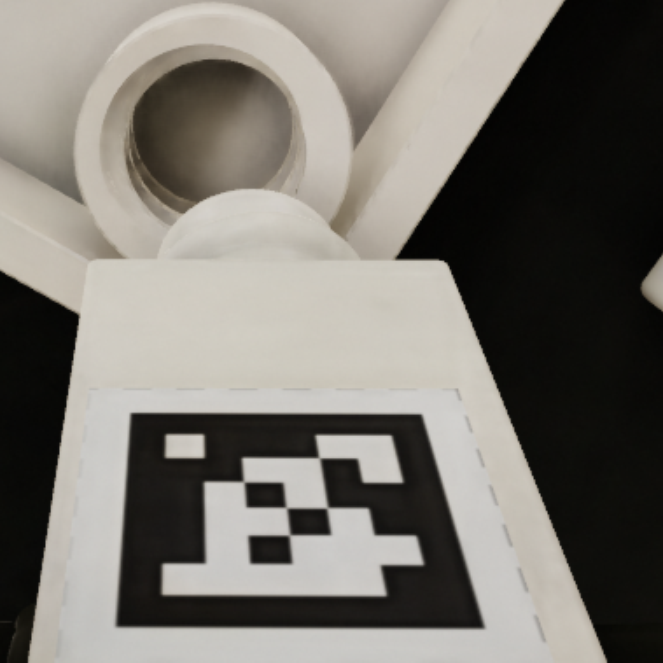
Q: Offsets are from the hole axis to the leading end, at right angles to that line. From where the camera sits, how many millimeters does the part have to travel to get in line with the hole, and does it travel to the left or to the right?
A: 4.6 mm, to the left
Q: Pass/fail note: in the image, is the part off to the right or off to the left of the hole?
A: Off to the right
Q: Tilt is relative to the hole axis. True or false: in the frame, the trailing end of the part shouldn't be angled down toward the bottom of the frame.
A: True
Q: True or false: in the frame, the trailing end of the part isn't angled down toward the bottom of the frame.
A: False
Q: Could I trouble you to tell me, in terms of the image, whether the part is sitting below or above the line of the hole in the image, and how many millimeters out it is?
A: Below, 10.9 mm
